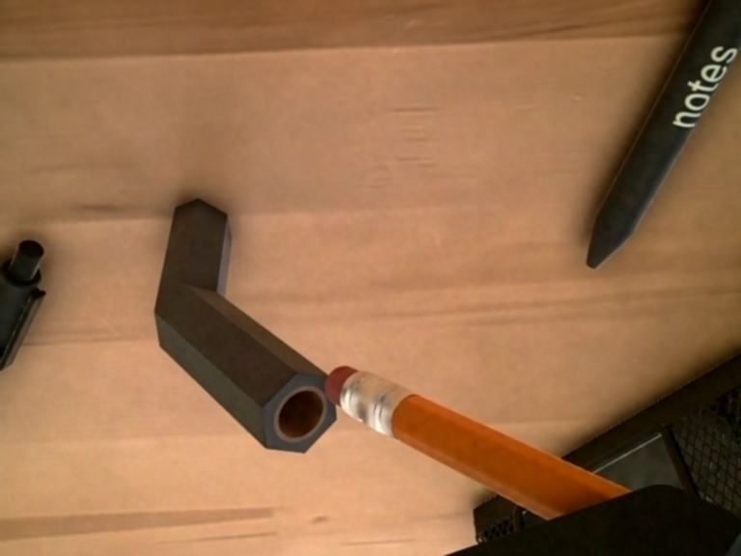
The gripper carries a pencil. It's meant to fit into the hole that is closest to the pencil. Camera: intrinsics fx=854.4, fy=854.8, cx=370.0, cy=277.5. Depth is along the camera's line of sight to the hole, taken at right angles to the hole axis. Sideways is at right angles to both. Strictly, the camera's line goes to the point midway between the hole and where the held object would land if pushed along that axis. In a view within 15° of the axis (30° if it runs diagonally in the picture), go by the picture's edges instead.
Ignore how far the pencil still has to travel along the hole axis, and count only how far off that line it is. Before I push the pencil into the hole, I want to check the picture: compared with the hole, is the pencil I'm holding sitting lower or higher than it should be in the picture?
higher

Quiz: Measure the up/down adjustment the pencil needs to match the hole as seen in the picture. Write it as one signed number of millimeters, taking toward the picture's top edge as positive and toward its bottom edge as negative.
-8.2 mm

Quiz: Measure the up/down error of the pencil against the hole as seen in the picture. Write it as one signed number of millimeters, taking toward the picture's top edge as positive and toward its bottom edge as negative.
+8.2 mm

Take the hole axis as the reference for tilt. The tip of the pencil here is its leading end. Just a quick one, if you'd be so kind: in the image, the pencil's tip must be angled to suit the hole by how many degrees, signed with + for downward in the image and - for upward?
-7°

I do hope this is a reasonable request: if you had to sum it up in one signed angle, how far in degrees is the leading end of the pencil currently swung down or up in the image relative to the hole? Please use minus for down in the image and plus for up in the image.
-7°

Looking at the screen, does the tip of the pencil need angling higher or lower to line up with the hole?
Higher
